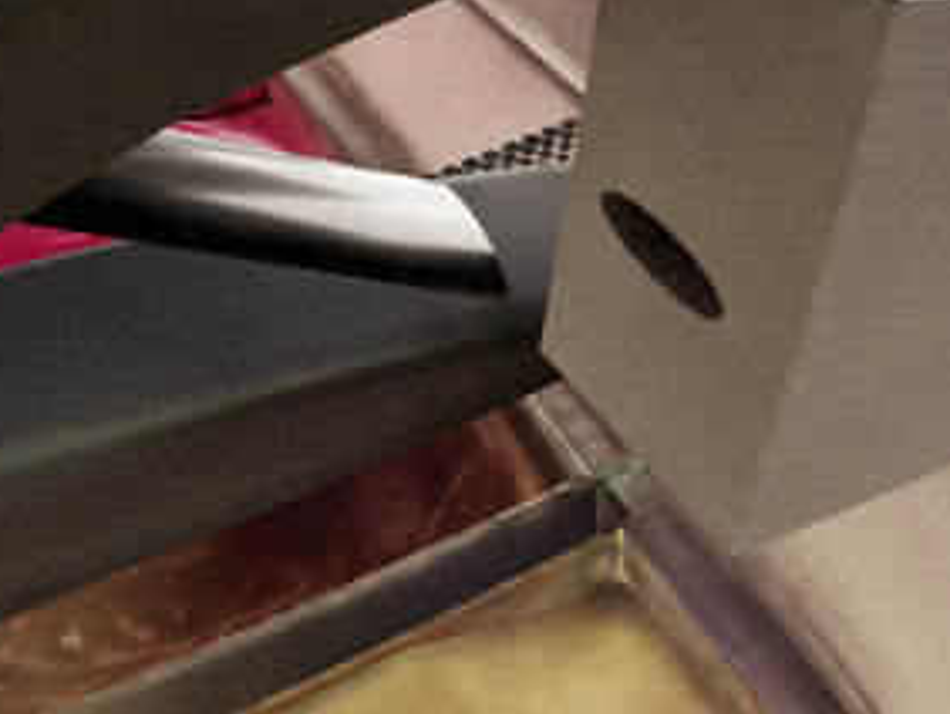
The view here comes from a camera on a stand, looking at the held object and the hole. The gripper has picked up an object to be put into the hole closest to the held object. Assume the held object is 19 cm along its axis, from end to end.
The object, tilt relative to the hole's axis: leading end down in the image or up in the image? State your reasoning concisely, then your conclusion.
Leading end at (469, 238)
20 mm back along its center line: (225, 193)
If it were straight, that would be at (225, 285)
The difference has a component of 90.0 px up in the image
At about 14.04 px/mm, that's 90.0 / 14.04 = 6.4 mm
Its back end leans asin(6.4 / 20) = 19° that way, so its leading end points down in the image
So: Down
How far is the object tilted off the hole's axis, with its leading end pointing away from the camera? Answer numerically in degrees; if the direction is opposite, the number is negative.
3
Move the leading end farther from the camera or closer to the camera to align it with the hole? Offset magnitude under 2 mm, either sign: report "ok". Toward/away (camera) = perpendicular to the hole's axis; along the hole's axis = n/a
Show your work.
Leading end at (469, 238), hole at (658, 252)
Gap along the axis ≈ 20.1 mm
Pushed straight in, it lands at (672, 200)
Its miss has a component of 24.1 px closer to the camera
Scale that way ≈ 6.89 px/mm
Offset = 24.1 / 6.89 = 3.5 mm
So: Farther
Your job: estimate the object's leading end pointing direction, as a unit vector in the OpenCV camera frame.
[0.89, 0.14, 0.43]
